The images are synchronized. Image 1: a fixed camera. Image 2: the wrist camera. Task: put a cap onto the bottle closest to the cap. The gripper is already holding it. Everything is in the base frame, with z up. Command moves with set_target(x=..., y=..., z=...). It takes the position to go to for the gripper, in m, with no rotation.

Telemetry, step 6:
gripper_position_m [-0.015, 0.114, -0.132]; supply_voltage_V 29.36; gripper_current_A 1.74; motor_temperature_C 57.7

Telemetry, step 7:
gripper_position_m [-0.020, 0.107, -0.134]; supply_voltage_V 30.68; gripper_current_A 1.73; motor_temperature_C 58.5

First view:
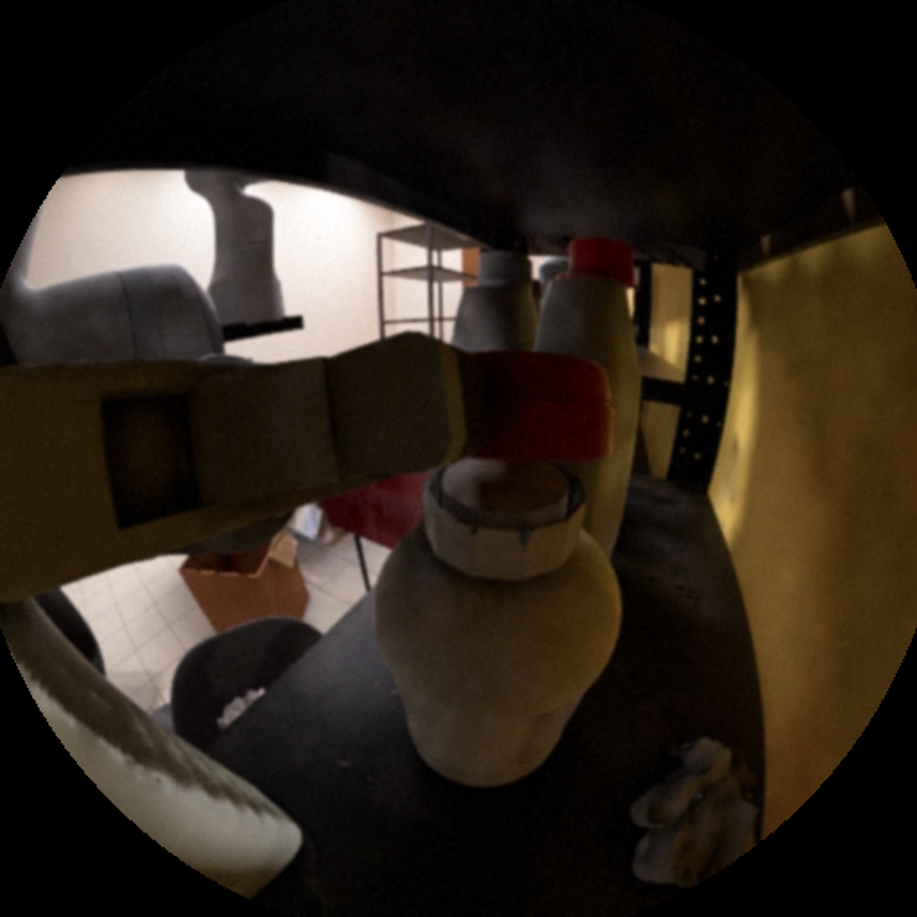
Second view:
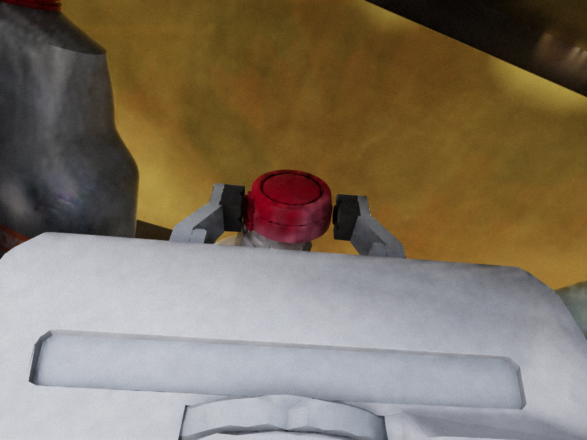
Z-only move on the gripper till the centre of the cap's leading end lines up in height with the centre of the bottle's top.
set_target(x=-0.020, y=0.107, z=-0.143)
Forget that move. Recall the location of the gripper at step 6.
[-0.015, 0.114, -0.132]
